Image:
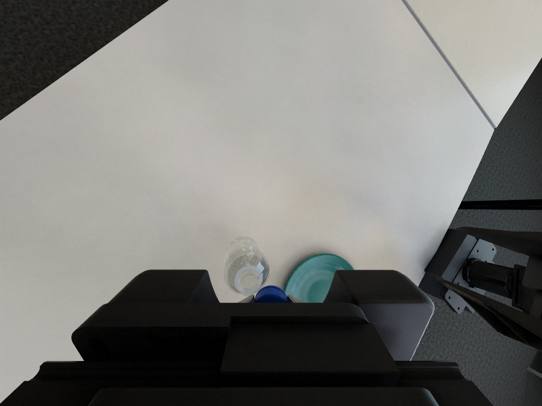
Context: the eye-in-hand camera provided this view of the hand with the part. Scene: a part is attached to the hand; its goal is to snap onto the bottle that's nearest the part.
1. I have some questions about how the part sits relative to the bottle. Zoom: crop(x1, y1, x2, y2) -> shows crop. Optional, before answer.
crop(210, 230, 310, 330)
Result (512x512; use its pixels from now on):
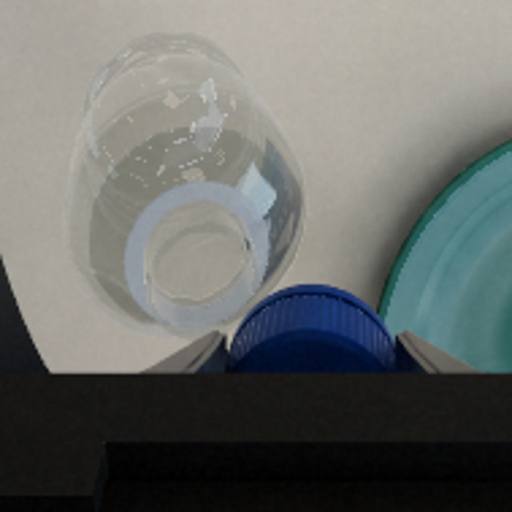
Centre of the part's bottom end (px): [312, 369]
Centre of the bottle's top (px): [204, 281]
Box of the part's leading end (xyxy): [227, 283, 398, 456]
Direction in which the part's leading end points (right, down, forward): [0.03, 0.01, 1.00]
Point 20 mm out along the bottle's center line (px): [215, 333]
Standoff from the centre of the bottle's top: 30.4 mm
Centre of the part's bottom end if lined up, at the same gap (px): [222, 365]
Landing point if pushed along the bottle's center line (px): [279, 286]

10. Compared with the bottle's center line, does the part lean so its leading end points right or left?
Right

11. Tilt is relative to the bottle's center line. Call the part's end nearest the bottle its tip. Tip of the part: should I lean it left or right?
Left.

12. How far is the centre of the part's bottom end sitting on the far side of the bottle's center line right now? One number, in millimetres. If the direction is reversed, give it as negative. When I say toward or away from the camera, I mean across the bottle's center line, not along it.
7.3

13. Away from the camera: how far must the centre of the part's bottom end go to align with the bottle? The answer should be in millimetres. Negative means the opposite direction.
-7.3

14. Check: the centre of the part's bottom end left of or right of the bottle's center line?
Right

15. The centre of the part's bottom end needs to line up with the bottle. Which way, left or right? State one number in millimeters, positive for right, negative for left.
-14.4
